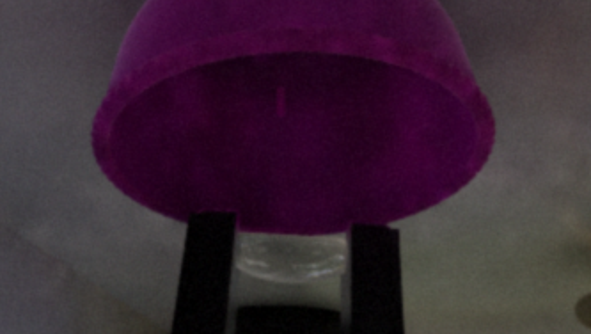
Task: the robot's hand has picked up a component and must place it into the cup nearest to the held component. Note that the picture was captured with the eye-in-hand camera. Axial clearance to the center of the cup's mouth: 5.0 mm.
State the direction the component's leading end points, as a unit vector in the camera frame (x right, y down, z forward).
[0.06, -0.97, 0.25]
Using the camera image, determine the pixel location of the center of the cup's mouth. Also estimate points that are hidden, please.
(291, 164)
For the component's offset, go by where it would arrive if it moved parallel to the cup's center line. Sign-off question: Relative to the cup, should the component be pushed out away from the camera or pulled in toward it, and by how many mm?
In toward the camera, 15 mm
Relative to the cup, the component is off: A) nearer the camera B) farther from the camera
B
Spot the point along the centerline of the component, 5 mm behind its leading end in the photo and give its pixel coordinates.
(289, 266)
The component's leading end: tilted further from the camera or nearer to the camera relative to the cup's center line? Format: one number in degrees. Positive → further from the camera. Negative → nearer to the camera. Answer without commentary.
-21.6
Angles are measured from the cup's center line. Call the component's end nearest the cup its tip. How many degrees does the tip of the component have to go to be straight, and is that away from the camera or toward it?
21.6°, away from the camera
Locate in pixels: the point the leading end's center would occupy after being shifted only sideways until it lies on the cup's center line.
(292, 194)
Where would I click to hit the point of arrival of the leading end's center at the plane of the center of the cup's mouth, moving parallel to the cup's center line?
(290, 206)
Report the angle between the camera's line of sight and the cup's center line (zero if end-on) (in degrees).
62.2
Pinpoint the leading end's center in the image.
(290, 234)
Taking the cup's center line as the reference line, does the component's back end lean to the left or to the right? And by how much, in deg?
4.3° left
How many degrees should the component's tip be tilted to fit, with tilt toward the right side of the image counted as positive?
-4.3°
